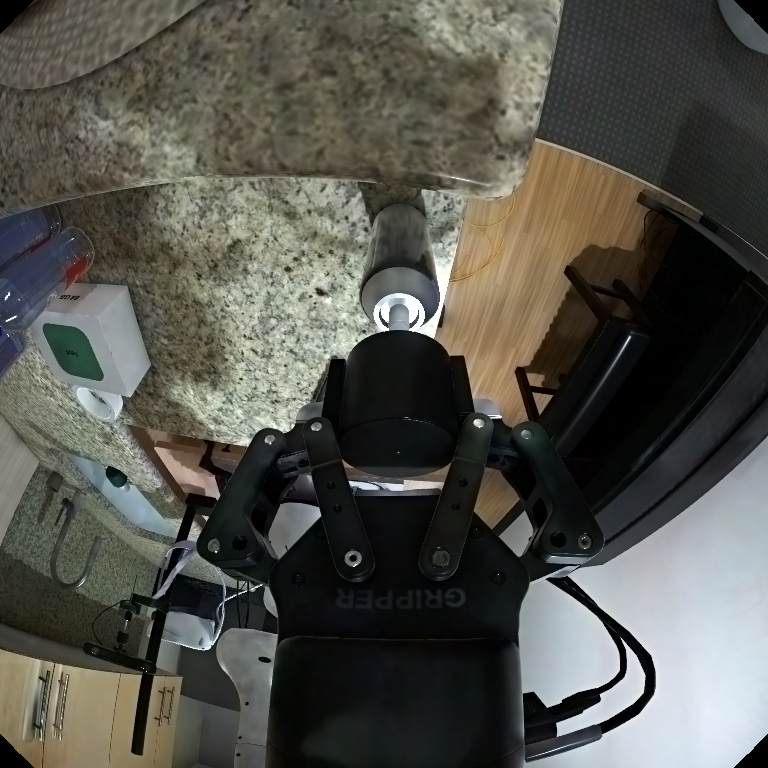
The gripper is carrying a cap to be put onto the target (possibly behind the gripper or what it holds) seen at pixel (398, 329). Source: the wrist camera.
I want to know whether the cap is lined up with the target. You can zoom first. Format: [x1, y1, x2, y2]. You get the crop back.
[290, 320, 450, 480]
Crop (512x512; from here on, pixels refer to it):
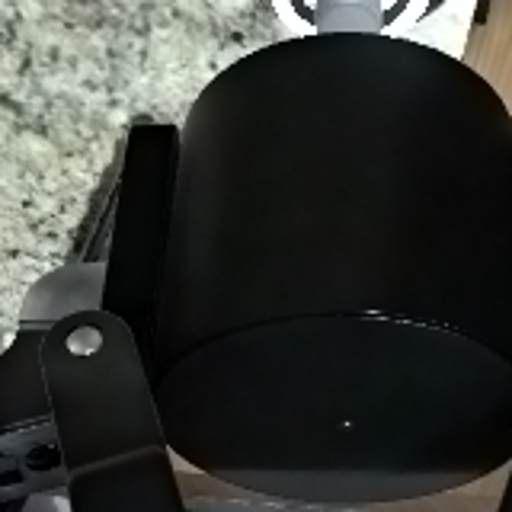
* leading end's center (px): (349, 155)
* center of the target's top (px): (348, 28)
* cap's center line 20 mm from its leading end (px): (347, 260)
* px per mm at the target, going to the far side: 4.6
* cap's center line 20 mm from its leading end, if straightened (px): (347, 251)
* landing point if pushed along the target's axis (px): (351, 31)

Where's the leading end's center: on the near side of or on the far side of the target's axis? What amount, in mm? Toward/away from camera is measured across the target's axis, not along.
far side, 0.5 mm

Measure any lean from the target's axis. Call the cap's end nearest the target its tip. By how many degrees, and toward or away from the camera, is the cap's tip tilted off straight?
6 degrees, toward the camera.

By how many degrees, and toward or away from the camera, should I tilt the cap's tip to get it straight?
6 degrees, away from the camera.
